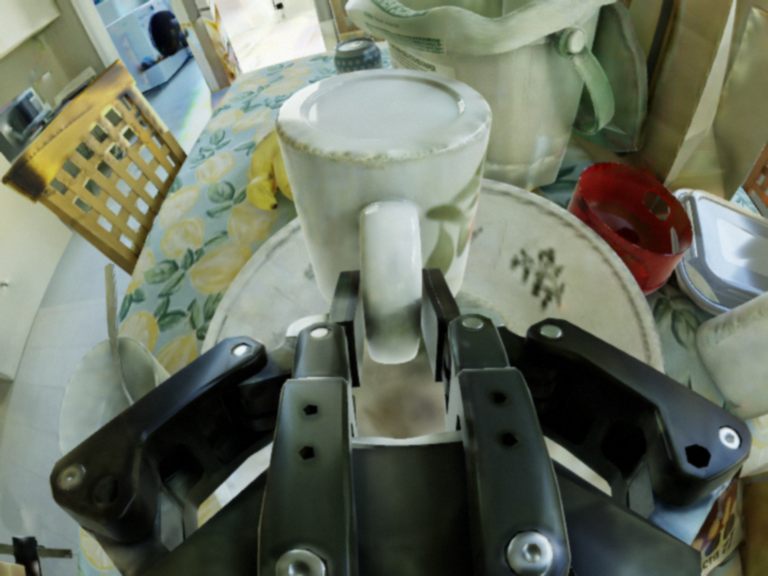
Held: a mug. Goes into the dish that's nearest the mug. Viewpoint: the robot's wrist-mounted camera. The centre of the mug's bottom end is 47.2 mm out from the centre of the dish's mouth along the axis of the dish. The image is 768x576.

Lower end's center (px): (389, 265)
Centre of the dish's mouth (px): (428, 350)
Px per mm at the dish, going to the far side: 1.5
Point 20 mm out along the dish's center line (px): (426, 336)
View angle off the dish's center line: 23°
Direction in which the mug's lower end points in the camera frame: [0.04, 0.60, 0.80]
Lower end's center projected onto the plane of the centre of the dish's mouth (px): (399, 306)
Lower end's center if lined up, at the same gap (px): (424, 314)
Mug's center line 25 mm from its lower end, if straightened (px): (382, 236)
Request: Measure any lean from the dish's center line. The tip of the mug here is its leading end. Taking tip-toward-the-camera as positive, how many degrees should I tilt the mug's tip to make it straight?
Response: -3 degrees
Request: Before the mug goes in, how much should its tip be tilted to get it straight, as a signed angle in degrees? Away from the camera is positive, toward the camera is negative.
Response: +3°
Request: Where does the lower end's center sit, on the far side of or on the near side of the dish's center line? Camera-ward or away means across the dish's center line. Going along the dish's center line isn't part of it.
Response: Far side
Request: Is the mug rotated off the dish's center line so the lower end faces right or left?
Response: Left
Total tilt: 8°
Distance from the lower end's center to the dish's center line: 37.5 mm
